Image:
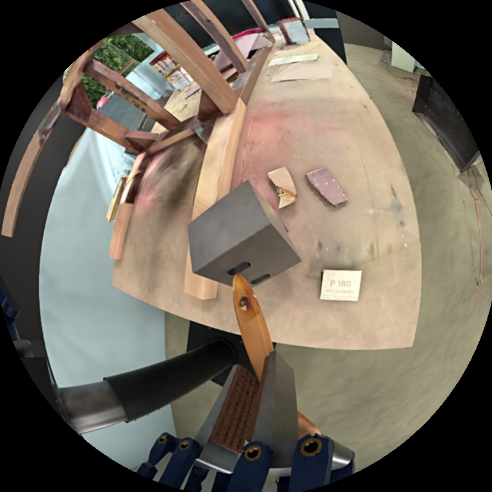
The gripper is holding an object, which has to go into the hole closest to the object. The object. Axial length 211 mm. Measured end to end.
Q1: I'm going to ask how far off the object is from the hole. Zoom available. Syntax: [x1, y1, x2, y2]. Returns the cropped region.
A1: [170, 230, 300, 360]
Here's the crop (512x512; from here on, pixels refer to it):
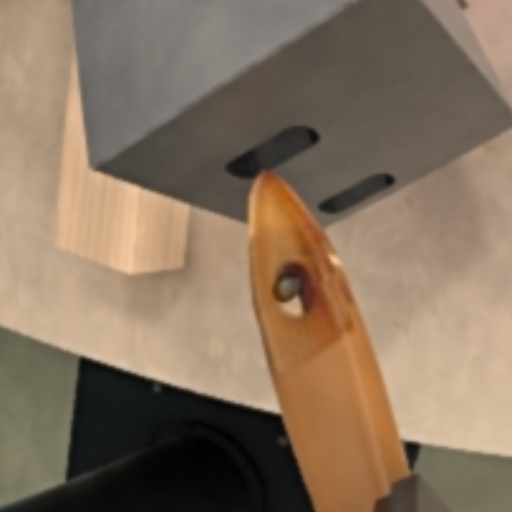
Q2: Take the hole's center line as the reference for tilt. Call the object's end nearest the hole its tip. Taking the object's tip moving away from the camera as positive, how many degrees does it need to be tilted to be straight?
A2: -13°
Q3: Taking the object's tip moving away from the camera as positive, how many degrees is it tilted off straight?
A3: 13°
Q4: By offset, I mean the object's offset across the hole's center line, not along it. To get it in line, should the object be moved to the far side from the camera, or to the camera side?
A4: To the far side from the camera, 5.2 mm.
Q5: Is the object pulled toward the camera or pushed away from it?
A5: pulled
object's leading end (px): (264, 173)
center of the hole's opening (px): (272, 153)
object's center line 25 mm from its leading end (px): (291, 264)
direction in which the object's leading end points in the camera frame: [-0.25, -0.63, 0.73]
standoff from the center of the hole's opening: 7.2 mm
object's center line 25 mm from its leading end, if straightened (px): (295, 275)
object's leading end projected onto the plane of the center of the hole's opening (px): (257, 147)
